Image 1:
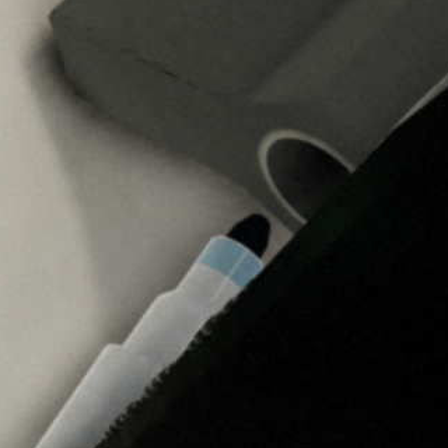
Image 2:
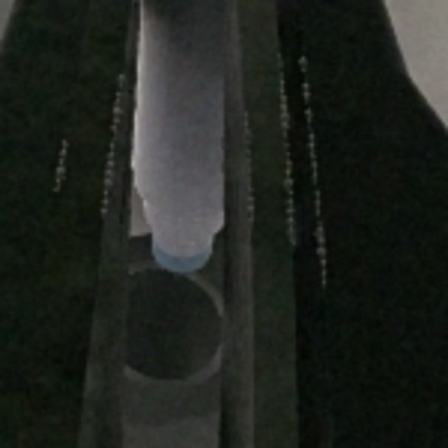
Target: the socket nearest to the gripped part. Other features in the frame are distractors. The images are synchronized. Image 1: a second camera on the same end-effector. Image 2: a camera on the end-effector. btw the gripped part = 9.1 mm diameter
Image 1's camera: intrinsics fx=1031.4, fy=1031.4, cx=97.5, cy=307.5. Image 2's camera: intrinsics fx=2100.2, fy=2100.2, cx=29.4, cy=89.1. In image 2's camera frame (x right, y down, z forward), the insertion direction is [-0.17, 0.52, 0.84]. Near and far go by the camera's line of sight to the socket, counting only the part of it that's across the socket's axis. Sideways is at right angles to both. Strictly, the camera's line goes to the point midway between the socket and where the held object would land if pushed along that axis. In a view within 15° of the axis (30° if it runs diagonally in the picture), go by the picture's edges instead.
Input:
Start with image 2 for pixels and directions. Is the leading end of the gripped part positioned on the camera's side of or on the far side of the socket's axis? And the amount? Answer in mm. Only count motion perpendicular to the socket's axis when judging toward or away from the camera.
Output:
far side, 3.5 mm

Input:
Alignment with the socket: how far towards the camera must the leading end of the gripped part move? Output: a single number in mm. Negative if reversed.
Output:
+3.5
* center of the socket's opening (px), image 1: (318, 190)
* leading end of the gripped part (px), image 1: (263, 217)
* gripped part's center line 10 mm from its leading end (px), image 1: (197, 315)
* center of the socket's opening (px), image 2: (162, 323)
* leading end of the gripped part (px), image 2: (179, 269)
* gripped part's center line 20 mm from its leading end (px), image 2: (191, 146)
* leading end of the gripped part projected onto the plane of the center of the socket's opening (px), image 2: (169, 287)
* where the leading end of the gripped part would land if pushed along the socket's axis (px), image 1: (290, 189)
